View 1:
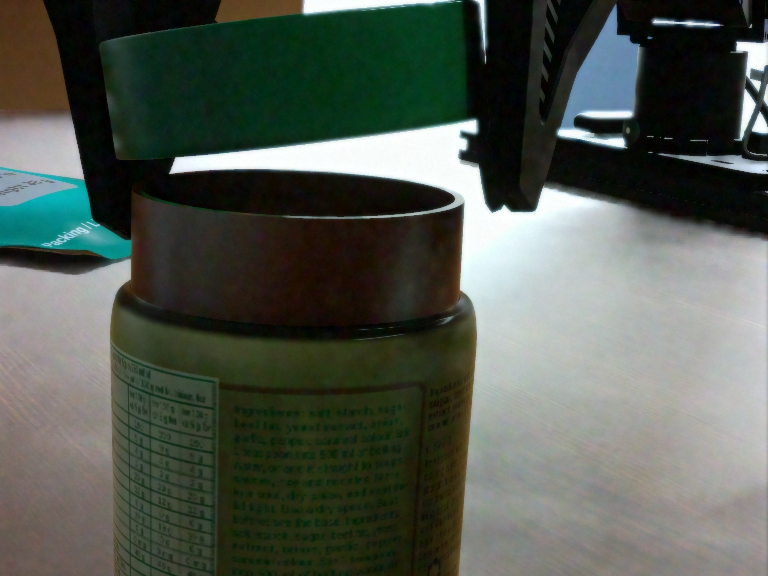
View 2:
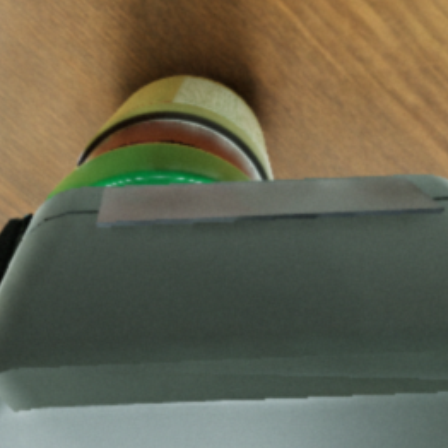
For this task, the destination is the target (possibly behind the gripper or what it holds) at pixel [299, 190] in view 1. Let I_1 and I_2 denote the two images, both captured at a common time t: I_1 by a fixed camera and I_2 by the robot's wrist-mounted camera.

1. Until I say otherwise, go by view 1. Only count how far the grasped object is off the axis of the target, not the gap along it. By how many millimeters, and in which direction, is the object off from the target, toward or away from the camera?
1.1 mm away from the camera
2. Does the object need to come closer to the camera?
Yes.
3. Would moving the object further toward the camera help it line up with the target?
Yes
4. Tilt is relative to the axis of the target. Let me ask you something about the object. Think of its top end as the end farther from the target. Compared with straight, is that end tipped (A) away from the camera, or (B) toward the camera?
A
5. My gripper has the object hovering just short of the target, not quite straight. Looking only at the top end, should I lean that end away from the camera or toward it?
Toward the camera.
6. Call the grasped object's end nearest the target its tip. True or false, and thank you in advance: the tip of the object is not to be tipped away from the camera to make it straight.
False
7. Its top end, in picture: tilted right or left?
left
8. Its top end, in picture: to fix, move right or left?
right
